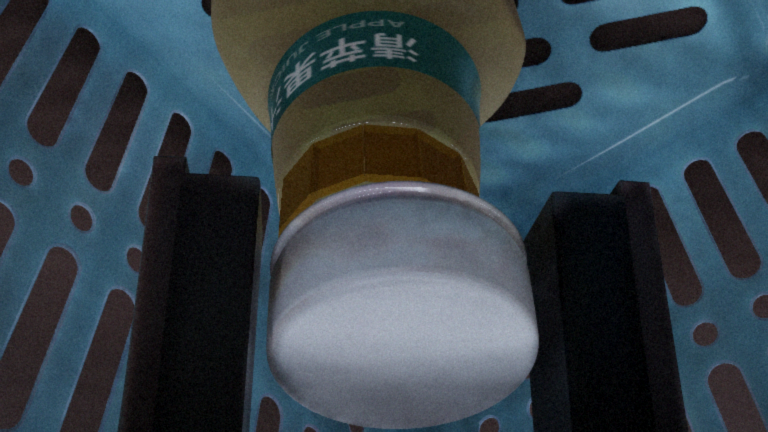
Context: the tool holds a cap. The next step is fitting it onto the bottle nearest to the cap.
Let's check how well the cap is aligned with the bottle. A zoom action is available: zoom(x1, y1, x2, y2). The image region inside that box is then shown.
zoom(150, 22, 560, 432)
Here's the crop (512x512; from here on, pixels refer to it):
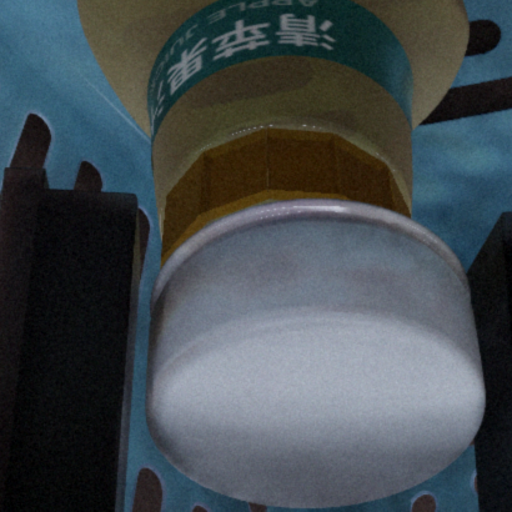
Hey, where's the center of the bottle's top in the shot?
(288, 292)
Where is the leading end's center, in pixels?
(310, 309)
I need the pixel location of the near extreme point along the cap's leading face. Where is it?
(305, 195)
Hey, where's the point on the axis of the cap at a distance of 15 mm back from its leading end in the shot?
(315, 411)
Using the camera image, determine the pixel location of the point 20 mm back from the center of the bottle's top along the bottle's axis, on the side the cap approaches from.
(294, 416)
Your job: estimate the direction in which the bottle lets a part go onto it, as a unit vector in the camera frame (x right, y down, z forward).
[-0.03, -0.65, 0.76]
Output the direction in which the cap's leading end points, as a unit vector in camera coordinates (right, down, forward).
[-0.03, -0.72, 0.69]
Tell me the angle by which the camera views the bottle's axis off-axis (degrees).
43 degrees
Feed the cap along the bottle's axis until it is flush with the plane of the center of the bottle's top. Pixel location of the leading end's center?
(309, 291)
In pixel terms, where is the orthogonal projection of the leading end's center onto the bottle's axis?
(289, 310)
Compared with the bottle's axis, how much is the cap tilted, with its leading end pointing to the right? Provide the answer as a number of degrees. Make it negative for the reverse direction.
1
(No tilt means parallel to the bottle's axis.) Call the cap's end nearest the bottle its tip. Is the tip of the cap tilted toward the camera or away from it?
toward
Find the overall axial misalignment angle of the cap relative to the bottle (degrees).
6 degrees
